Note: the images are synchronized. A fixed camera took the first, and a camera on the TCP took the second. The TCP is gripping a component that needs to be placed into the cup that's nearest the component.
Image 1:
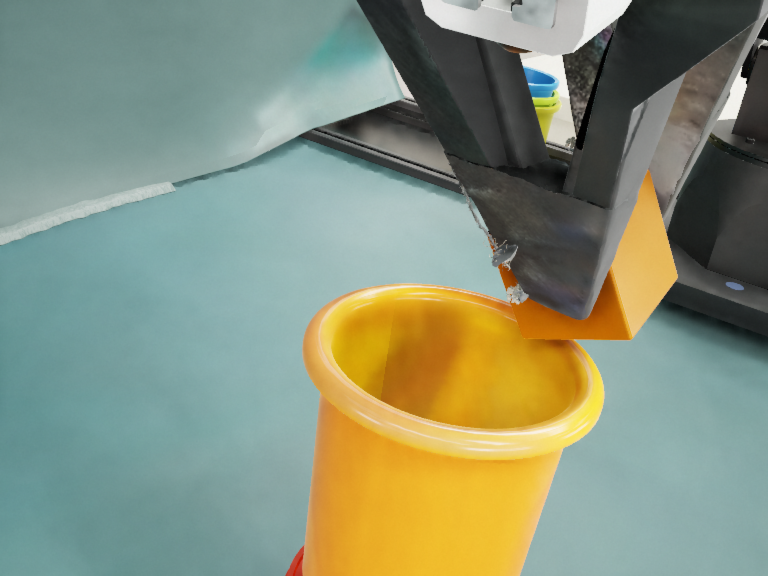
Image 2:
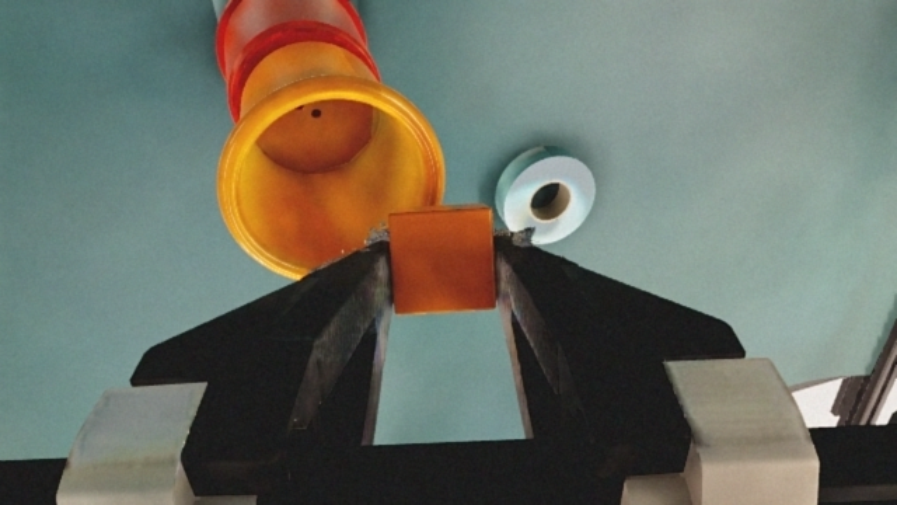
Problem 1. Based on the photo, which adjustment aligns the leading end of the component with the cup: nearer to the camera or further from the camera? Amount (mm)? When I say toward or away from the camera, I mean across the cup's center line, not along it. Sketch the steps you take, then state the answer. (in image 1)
Image 1: leading end at [600, 309], cup at [454, 348]
Image 2: leading end at [442, 249], cup at [338, 191]
Let g be the gap along the axis, d the offset away from image 1's camera, and s the offset to the right in image 1
s ≈ 26.0 mm
In image 1 it looks 14.4 mm out along the axis: 0.87 g + 0.49 d - 0.04 s = 14.4
In image 2 it looks 22.8 mm across the axis (right is positive): 0.98 d + 0.22 s = 22.8
Solving: g = 7.9 mm, d = 17.4 mm
Answer: nearer, 17.4 mm

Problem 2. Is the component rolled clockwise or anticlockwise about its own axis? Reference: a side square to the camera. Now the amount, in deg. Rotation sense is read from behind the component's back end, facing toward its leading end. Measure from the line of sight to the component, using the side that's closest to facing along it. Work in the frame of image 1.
clockwise, 32°

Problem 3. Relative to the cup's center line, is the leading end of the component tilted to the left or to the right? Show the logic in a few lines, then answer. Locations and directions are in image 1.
Leading end at [600, 309]
10 mm back along its center line: [587, 266]
If it were straight, that would be at [613, 265]
The difference has a component of 25.2 px to the left
At about 5.1 px/mm, that's 25.2 / 5.1 = 4.9 mm
Its back end leans asin(4.9 / 10) = 29° that way, so its leading end points to the right
Answer: right

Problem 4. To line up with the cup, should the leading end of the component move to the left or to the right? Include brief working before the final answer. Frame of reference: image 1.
Leading end at [600, 309], cup at [454, 348]
Gap along the axis ≈ 8.0 mm
Pushed straight in, it lands at [590, 342]
Its miss has a component of 129.9 px to the right
Scale that way ≈ 4.99 px/mm
Offset = 129.9 / 4.99 = 26.0 mm
Answer: left

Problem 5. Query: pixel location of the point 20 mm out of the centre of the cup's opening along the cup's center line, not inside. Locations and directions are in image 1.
[474, 257]

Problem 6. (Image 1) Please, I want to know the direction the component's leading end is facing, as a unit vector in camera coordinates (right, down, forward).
[0.35, 0.87, 0.34]

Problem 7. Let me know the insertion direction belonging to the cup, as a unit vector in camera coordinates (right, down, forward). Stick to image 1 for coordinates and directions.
[-0.15, 0.88, 0.44]

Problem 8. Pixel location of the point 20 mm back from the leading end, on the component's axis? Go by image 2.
[442, 259]

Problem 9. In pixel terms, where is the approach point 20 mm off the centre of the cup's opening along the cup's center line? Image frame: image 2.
[349, 229]

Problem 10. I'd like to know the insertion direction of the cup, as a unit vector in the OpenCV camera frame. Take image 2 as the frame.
[-0.27, -0.53, 0.81]

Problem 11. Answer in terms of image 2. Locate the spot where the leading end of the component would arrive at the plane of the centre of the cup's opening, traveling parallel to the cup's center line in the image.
[434, 235]
